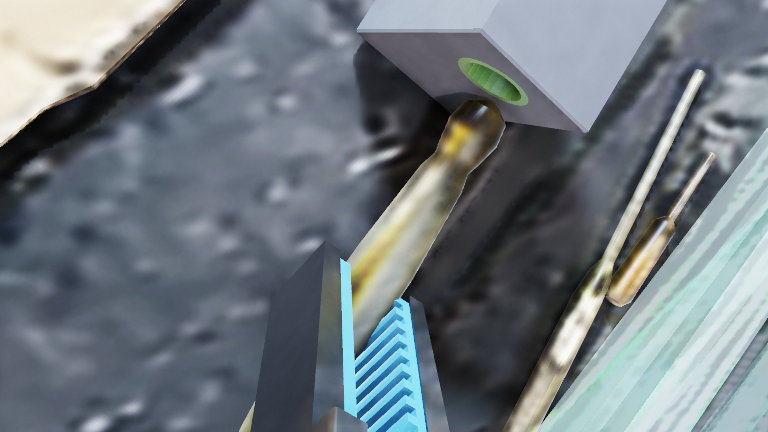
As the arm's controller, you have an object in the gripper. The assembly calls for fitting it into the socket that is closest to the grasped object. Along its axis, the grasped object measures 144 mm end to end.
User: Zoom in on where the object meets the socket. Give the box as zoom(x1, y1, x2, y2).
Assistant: zoom(320, 0, 620, 300)
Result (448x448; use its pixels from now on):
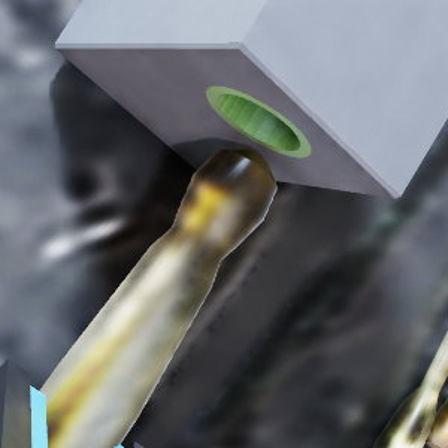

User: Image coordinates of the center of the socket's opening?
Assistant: [257, 122]

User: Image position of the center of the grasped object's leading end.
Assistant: [255, 158]

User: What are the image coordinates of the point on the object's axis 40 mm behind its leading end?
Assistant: [84, 406]

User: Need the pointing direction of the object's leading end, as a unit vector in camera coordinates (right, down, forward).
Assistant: [0.57, -0.82, 0.10]

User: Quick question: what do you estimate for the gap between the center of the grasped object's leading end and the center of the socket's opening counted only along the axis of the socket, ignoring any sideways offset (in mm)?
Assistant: 1.2 mm

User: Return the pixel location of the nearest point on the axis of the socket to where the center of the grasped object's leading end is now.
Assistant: [253, 130]

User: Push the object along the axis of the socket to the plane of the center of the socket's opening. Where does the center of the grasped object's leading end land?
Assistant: [260, 151]

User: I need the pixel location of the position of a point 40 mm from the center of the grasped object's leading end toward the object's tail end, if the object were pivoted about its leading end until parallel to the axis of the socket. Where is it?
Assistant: [97, 415]

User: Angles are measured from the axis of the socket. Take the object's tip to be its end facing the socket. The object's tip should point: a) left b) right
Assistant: a

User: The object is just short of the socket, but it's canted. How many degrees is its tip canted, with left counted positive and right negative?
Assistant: -3°

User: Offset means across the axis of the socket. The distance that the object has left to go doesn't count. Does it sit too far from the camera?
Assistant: Yes.

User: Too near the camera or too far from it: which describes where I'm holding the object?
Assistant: Too far from it.

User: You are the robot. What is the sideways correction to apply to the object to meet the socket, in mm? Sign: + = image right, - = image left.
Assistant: -2.2 mm

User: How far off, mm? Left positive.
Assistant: -2.2 mm
